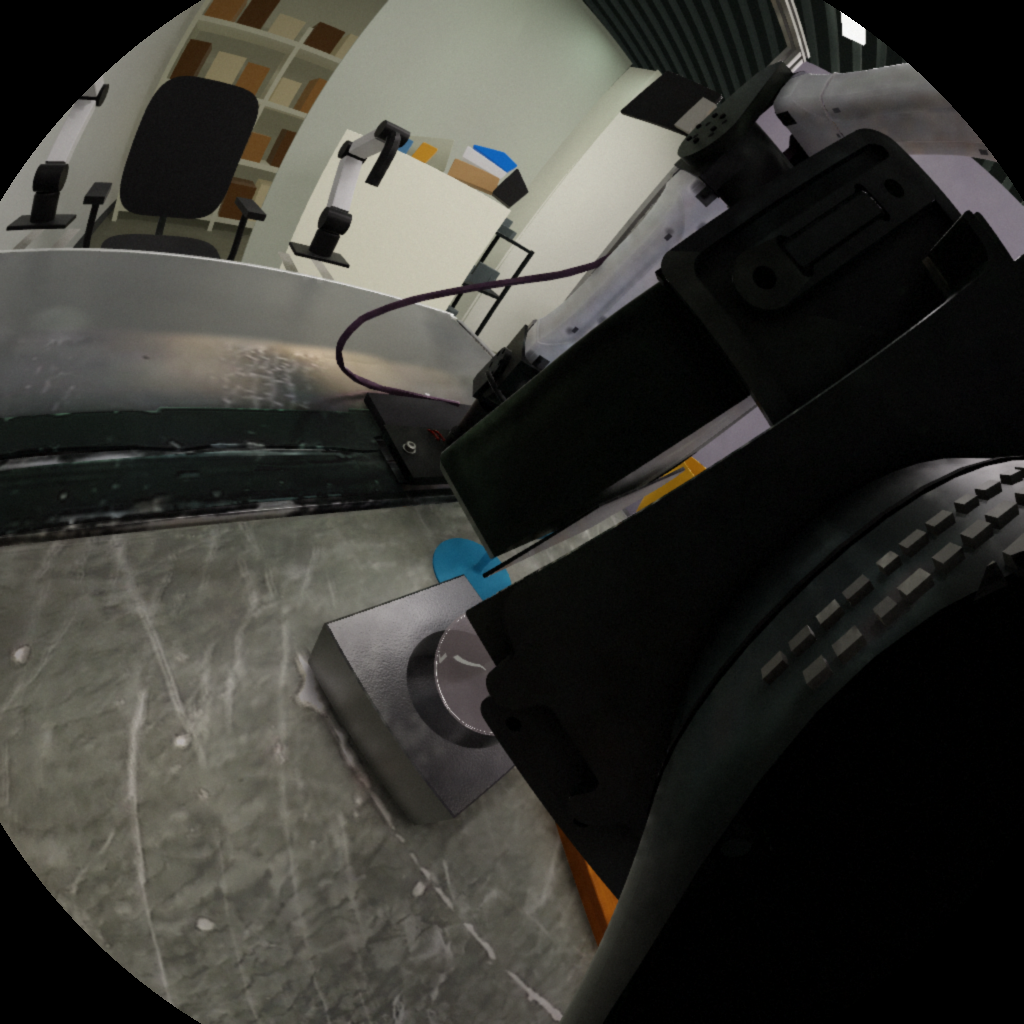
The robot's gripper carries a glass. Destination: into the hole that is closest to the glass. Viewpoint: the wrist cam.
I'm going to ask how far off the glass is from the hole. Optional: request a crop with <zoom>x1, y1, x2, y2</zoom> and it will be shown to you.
<zoom>380, 540, 610, 770</zoom>
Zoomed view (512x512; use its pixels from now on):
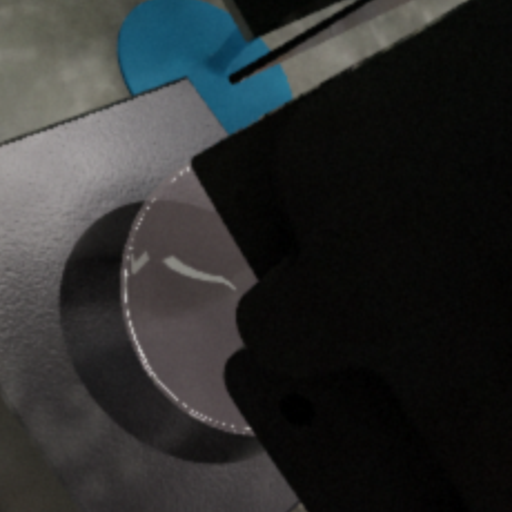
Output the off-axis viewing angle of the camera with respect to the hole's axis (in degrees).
37
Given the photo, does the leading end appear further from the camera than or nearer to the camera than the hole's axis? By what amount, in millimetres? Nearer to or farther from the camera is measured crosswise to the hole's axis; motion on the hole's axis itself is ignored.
7.7 mm further
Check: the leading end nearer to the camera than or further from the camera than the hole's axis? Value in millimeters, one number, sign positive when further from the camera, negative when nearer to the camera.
+7.7
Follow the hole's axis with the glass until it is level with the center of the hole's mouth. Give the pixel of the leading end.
[221, 318]
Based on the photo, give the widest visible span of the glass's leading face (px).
287
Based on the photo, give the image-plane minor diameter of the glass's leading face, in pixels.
257
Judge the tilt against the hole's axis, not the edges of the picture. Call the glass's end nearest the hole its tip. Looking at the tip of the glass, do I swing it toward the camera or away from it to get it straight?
Toward
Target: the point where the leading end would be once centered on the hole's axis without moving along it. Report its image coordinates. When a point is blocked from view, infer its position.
[231, 298]
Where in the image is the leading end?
[258, 290]
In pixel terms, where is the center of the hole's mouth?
[196, 325]
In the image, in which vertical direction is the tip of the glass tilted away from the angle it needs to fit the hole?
Up
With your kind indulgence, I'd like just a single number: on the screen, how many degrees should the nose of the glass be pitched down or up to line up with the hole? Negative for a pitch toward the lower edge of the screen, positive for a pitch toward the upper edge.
-12°
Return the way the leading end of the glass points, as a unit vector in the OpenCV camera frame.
[-0.50, 0.41, 0.76]
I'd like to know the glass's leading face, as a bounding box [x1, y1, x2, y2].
[119, 149, 379, 434]
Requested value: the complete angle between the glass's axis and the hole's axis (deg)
20
